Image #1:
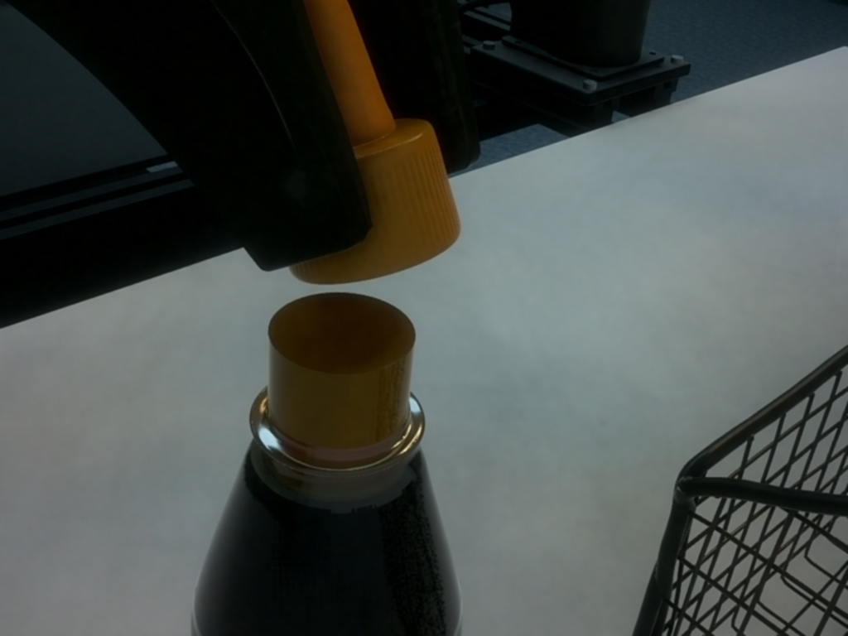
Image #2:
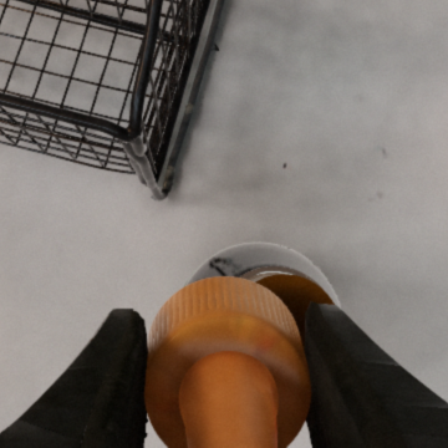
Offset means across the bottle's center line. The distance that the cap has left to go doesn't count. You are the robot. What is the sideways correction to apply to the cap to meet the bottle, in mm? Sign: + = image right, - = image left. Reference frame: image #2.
+14.0 mm
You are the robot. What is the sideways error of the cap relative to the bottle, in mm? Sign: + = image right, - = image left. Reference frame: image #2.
-14.0 mm
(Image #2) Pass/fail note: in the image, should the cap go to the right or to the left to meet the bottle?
To the right
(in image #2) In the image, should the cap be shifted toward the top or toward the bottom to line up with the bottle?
Toward the top
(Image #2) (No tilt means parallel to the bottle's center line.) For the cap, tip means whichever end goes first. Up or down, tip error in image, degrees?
Up 21°
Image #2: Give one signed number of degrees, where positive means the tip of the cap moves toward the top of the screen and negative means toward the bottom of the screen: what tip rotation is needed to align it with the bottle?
-21
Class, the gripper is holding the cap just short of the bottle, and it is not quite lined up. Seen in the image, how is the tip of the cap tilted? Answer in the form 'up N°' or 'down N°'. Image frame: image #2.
up 21°
